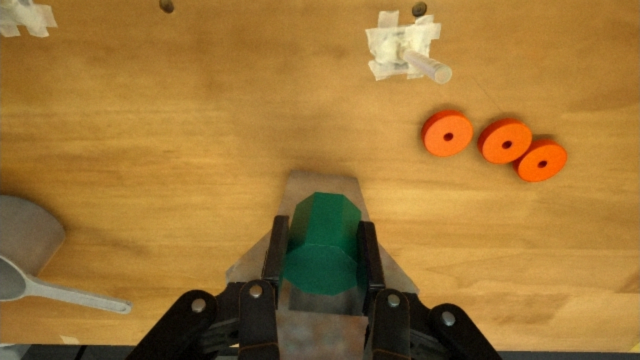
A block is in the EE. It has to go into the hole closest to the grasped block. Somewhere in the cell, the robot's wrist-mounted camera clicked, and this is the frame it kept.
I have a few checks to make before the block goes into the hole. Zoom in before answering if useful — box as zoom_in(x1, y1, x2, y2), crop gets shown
zoom_in(260, 190, 410, 340)
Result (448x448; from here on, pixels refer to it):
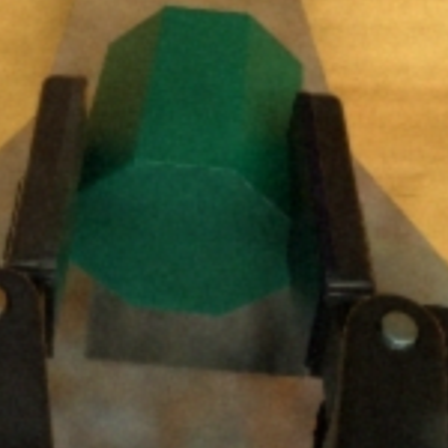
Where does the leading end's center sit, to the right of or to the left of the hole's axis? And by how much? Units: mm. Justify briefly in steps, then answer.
Leading end at (187, 223), hole at (195, 270)
Gap along the axis ≈ 13.6 mm
Pushed straight in, it lands at (177, 267)
Its miss has a component of 18.5 px to the left
Scale that way ≈ 5.06 px/mm
Offset = 18.5 / 5.06 = 3.7 mm
Final answer: Left, 3.7 mm
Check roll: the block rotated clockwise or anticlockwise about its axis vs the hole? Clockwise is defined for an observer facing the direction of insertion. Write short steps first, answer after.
Across its leading end, its midline runs from (139, 218) to (236, 229)
Matched to the hole, that would run from (139, 222) to (236, 225)
So it's rolled about 6° clockwise
Final answer: Clockwise
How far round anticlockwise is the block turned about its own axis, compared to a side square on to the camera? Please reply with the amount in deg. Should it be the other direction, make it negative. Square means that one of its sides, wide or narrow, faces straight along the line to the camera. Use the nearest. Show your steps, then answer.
Across its leading end, its midline runs from (139, 218) to (236, 229)
Square to the camera, that would run from (139, 221) to (236, 226)
So it's rolled about 4° clockwise
Final answer: -4
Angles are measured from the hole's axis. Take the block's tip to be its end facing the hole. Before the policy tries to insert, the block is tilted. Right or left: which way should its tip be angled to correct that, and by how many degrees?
Left, 7 degrees
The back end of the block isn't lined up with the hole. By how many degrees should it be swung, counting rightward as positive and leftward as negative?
+7°
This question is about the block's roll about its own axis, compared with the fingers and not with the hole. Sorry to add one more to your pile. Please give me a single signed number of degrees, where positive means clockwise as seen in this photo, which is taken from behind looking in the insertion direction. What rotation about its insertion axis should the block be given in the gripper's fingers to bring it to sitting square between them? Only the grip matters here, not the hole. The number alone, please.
-6
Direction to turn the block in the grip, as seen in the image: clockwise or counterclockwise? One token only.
counterclockwise
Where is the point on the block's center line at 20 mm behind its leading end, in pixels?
(191, 151)
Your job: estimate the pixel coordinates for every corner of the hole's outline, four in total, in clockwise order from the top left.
(101, 179), (287, 198), (306, 378), (84, 358)
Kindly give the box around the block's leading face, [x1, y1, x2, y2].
[123, 144, 242, 319]
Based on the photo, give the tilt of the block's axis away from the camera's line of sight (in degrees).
38°
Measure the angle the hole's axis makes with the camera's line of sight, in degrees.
37°
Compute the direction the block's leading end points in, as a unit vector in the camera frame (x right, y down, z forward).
[-0.03, 0.80, 0.59]
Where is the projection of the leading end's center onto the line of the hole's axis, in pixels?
(207, 227)
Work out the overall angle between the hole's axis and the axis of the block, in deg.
7°
